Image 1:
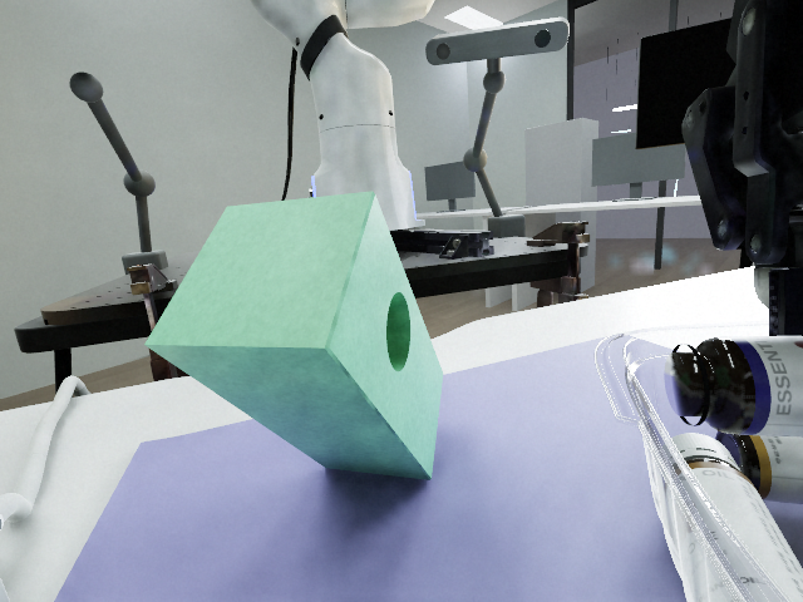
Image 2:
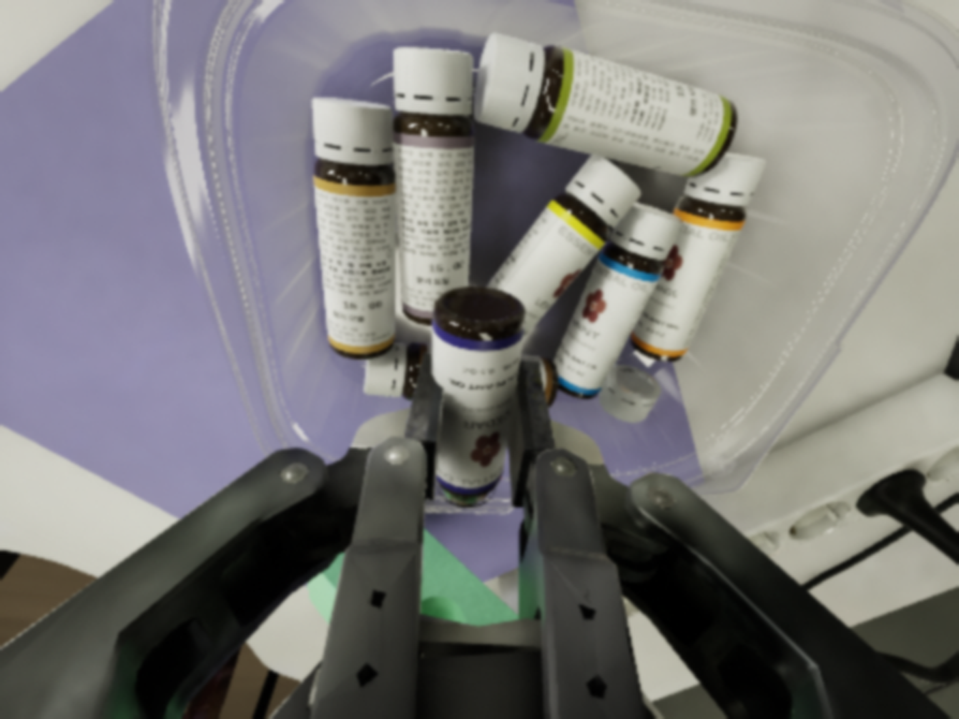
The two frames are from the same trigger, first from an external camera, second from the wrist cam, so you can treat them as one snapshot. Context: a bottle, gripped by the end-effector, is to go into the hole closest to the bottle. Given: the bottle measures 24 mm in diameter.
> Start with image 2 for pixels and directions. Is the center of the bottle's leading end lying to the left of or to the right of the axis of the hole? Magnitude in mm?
Right, 2.0 mm
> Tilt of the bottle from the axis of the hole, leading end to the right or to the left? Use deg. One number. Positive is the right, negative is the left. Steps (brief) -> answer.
Leading end at (466, 485)
50 mm back along its center line: (475, 369)
If it were straight, that would be at (487, 368)
The difference has a component of 11.6 px to the left
At about 3.56 px/mm, that's 11.6 / 3.56 = 3.3 mm
Its rear end leans asin(3.3 / 50) = 4° that way, so its leading end points to the right
Answer: 4
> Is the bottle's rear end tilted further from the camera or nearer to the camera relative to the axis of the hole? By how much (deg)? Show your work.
If it were straight, the bottle would be seen about 40° from end-on
It's seen about 39° from end-on
Its rear end leans 40 - 39 = 1° nearer to the camera, so its leading end points further from the camera
Answer: Nearer, 1 degree
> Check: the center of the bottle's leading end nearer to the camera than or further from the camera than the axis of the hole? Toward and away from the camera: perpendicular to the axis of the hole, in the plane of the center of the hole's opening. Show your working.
Image 2: leading end at (466, 485), hole at (436, 627)
Image 1: leading end at (676, 383), hole at (399, 331)
Let g be the gap along the axis, d the offset away from image 2's camera, and s the offset to the right in image 2
s ≈ 2.0 mm
In image 2 it looks 41.9 mm out along the axis: 0.4 g + 0.92 d - 0.01 s = 41.9
In image 1 it looks 71.4 mm out along the axis: 0.95 g + 0.01 d - 0.3 s = 71.4
Solving: g = 75.7 mm, d = 12.7 mm
Answer: Further
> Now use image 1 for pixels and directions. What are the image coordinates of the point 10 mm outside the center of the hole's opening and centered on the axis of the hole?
(430, 331)
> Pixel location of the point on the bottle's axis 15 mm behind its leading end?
(744, 384)
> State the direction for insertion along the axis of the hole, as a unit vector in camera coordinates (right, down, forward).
[-0.95, 0.02, 0.30]
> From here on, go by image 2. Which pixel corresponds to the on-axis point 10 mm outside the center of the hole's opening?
(438, 615)
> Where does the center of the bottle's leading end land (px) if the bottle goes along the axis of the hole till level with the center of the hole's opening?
(446, 596)
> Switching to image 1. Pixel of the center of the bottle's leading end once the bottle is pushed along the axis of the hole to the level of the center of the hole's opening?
(398, 373)
